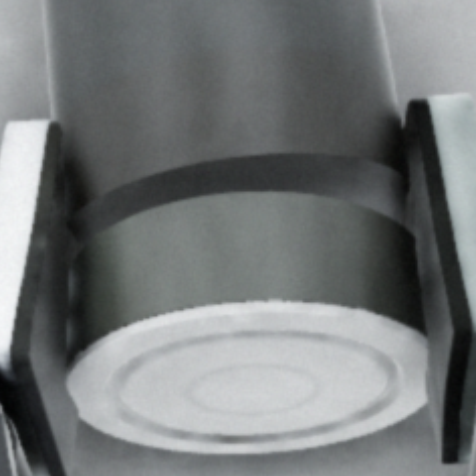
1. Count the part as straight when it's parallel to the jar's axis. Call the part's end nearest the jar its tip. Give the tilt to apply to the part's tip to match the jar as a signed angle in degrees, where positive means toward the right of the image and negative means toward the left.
-4°
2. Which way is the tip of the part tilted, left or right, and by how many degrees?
Right, 4 degrees
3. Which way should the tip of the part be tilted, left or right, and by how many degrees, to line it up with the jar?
Left, 4 degrees
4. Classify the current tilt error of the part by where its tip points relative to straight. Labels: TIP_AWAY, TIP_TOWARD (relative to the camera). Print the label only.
TIP_AWAY
